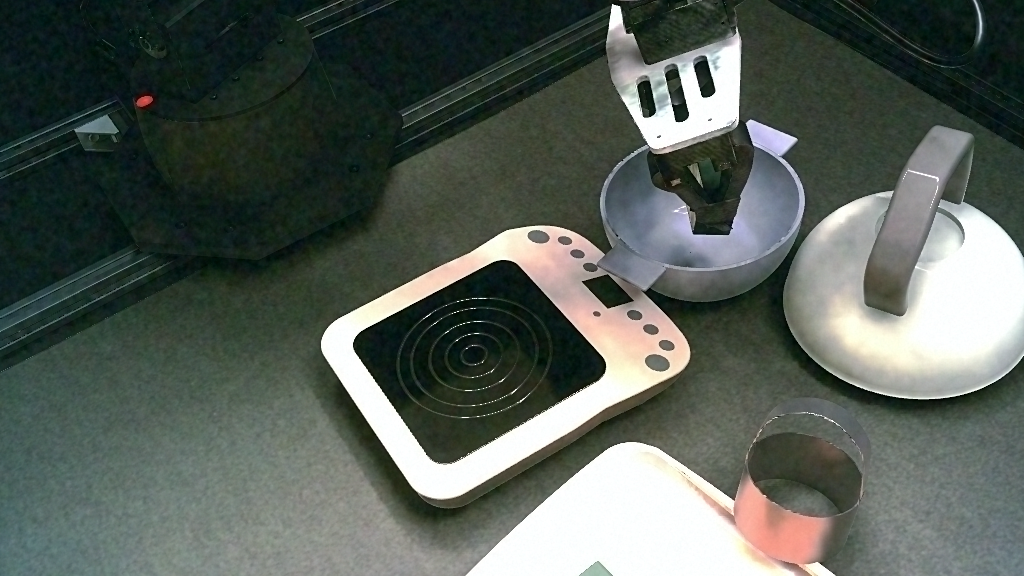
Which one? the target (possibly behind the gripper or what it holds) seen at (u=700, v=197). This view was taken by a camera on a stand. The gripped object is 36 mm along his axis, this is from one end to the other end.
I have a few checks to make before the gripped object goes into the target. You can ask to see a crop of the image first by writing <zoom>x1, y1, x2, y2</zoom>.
<zoom>580, 60, 940, 420</zoom>
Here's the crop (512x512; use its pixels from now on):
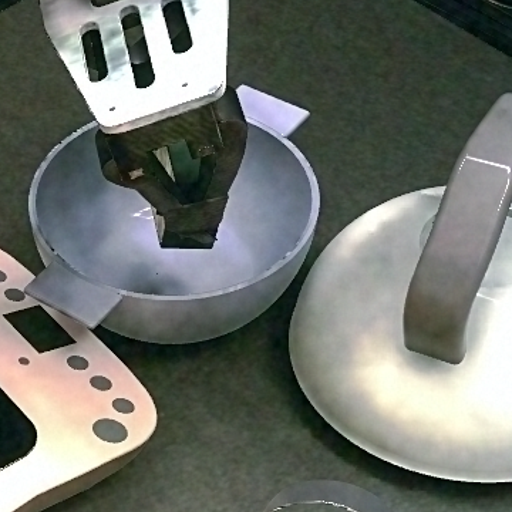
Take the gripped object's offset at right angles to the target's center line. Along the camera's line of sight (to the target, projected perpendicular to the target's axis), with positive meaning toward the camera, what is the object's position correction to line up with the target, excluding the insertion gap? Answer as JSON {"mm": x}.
{"mm": -18.5}
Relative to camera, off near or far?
Near
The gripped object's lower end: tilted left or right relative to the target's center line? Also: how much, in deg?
10.4° left
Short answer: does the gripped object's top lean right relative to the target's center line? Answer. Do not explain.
yes
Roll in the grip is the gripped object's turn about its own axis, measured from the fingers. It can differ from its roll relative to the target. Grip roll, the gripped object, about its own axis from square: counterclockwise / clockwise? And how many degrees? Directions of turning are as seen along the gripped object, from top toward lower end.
0.4° clockwise
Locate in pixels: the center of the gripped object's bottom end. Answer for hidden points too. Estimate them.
(179, 220)
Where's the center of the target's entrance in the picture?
(171, 194)
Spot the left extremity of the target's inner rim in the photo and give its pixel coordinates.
(34, 196)
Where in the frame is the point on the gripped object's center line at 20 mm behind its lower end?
(188, 184)
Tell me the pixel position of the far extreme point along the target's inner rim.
(172, 106)
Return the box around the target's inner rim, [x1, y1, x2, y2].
[35, 106, 313, 293]
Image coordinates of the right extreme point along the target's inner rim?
(313, 193)
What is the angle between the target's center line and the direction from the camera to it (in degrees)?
47.2
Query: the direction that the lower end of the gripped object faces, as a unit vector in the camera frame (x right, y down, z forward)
[-0.06, 0.69, 0.72]
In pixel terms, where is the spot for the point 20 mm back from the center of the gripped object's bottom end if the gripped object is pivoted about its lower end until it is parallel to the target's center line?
(179, 184)
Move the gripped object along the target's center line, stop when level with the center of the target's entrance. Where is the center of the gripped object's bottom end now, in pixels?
(179, 225)
